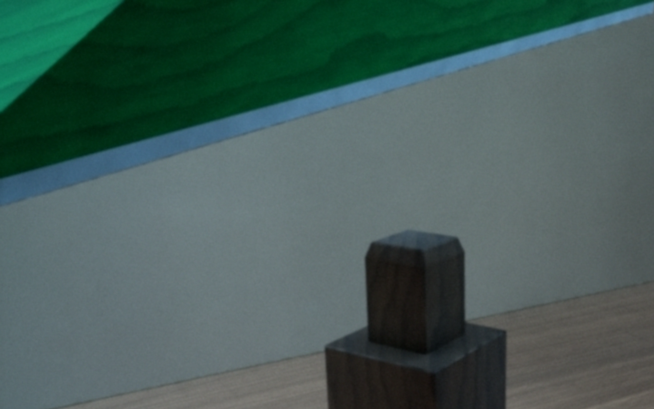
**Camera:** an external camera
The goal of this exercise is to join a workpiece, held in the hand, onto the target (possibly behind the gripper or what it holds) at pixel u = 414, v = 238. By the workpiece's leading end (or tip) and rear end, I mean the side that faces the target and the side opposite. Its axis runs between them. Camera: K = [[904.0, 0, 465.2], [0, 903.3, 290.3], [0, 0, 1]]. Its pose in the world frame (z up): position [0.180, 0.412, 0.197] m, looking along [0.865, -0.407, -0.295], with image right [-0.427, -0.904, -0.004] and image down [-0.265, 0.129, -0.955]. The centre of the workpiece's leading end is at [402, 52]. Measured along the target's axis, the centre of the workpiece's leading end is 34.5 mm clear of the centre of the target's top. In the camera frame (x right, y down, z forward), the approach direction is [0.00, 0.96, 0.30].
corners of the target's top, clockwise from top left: [368, 241], [408, 228], [459, 236], [421, 250]
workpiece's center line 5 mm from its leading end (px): [404, 24]
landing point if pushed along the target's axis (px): [406, 240]
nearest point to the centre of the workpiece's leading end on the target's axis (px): [410, 52]

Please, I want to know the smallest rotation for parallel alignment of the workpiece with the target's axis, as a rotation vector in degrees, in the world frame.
[-2, 13, 0]

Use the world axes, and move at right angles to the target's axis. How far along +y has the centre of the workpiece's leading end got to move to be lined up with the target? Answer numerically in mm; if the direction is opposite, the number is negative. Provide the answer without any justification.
-1.7

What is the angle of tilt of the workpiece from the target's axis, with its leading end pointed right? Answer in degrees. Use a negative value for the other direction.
-6

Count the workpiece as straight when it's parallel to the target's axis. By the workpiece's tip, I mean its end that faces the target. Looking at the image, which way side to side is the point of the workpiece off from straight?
Left

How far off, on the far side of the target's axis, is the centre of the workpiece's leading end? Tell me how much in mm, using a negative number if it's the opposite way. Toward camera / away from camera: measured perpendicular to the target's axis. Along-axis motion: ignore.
-0.8

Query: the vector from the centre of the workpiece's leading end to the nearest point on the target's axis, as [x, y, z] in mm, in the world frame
[0.2, -1.7, 0.0]

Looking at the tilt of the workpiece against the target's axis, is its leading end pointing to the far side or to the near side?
far side

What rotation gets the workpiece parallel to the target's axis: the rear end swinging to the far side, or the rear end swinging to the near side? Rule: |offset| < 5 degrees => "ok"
far side

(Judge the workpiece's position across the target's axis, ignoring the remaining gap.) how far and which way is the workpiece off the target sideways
1.5 mm left

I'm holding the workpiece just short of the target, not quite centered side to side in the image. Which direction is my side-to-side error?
Leftward.
